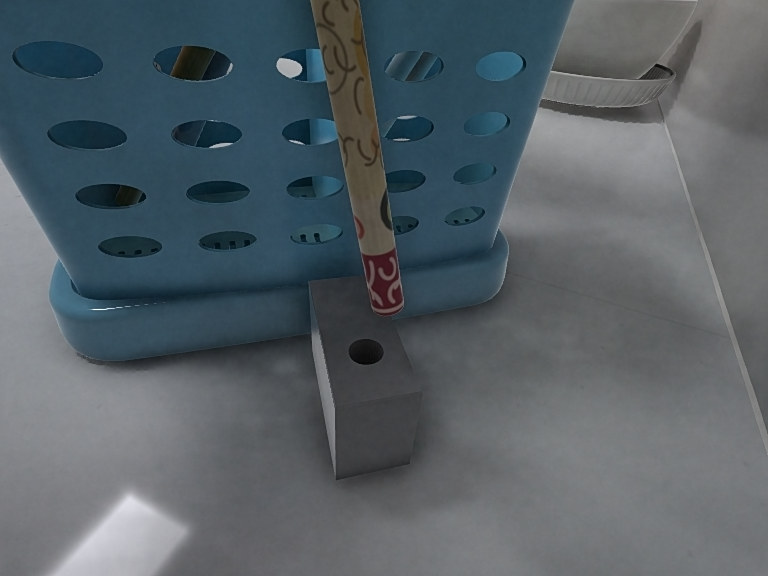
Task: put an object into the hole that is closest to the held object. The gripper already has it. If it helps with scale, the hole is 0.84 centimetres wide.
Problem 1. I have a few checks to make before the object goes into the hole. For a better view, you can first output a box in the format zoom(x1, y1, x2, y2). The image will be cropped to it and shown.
zoom(320, 210, 550, 440)
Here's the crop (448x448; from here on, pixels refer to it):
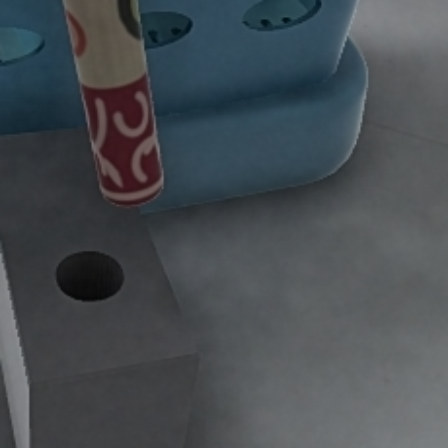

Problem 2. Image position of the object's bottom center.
[133, 192]

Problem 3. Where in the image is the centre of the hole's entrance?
[89, 275]

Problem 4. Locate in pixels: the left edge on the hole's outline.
[55, 273]

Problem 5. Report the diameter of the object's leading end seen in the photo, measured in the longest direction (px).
63

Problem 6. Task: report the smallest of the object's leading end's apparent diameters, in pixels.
36

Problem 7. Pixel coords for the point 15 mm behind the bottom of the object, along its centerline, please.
[113, 76]

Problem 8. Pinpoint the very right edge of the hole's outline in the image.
[124, 278]

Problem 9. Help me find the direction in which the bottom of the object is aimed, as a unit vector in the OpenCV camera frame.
[0.15, 0.84, 0.53]

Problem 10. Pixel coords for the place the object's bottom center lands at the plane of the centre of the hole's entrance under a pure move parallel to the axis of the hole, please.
[126, 271]

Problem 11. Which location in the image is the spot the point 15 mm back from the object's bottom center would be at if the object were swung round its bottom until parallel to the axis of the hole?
[143, 82]

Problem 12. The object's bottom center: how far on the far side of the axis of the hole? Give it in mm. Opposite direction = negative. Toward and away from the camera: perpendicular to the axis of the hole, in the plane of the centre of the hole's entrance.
+1.1

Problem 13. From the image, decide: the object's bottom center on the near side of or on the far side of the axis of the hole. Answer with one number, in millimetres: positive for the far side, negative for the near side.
+1.1

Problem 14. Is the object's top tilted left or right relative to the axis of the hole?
Left

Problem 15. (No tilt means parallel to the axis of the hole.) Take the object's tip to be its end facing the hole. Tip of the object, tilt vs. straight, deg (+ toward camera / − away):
5°

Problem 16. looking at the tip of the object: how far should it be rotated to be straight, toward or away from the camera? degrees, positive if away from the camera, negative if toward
+5°
